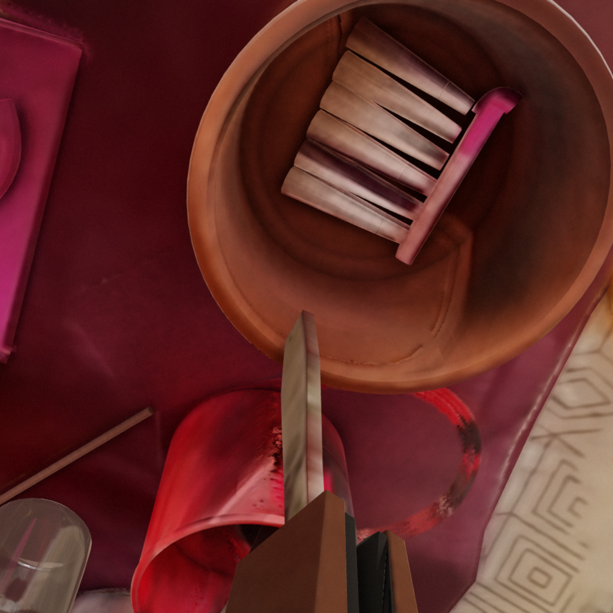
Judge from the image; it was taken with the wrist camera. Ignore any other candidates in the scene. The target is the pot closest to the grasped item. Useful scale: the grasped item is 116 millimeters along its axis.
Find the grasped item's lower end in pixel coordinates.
(299, 327)

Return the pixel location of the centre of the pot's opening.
(404, 214)

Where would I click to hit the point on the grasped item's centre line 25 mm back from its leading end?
(300, 370)

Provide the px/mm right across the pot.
3.5

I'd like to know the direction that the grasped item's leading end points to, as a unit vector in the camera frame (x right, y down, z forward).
[0.02, -0.49, 0.87]

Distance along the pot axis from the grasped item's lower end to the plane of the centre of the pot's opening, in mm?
3.8 mm

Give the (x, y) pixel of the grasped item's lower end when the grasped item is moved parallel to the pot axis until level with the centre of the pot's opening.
(298, 321)

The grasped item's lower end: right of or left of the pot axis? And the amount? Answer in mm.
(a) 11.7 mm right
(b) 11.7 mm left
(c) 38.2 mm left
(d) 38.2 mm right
c

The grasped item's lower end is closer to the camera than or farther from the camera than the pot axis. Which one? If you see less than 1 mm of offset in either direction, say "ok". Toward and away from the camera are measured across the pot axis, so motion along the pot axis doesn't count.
farther

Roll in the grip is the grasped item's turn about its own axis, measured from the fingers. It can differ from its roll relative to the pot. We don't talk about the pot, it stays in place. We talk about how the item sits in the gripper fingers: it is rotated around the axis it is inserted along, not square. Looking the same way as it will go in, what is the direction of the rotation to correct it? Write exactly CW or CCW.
CW

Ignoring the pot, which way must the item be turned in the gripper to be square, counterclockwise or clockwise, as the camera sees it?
It must be turned clockwise in the gripper.

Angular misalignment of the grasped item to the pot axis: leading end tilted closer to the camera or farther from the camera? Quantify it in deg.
0°
